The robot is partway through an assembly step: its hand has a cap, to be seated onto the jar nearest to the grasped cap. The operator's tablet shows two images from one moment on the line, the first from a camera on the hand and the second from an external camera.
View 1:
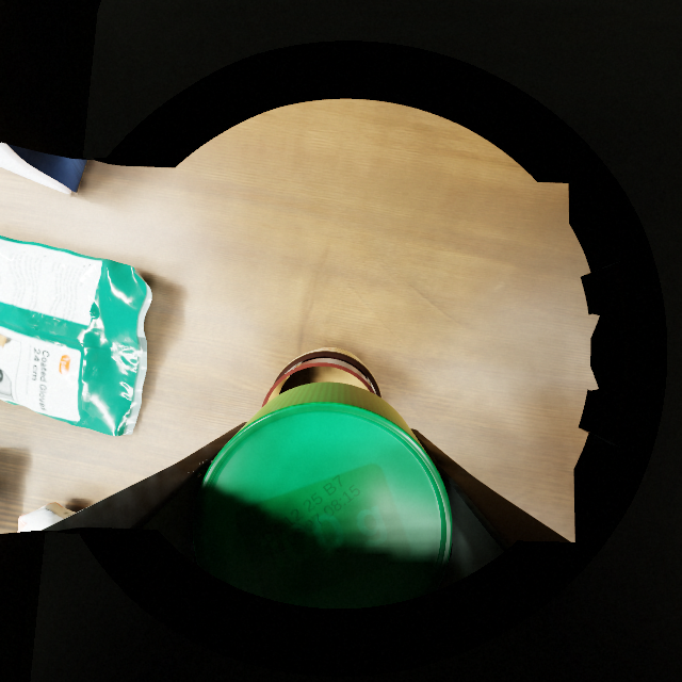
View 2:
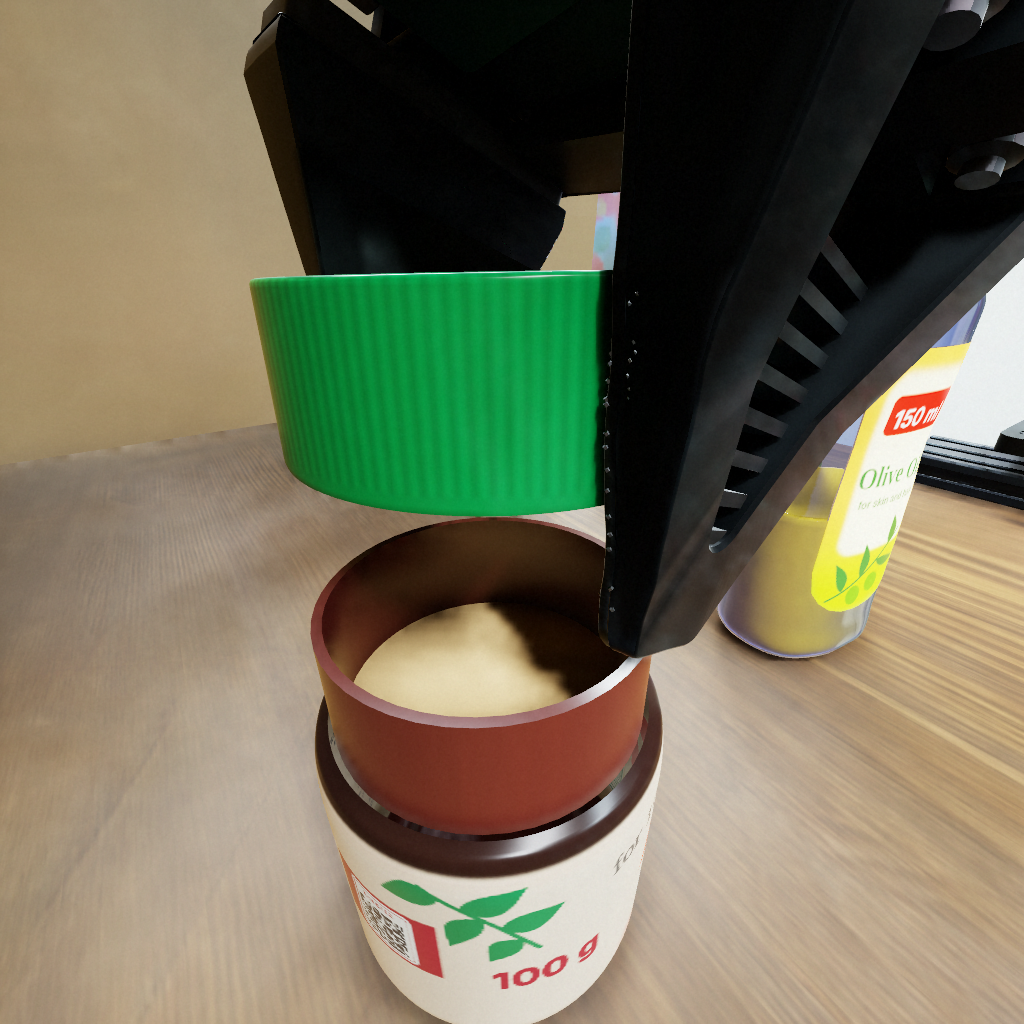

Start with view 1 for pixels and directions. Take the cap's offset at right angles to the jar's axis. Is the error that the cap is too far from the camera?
Yes

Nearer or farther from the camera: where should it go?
nearer

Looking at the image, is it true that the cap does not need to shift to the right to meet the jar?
Yes
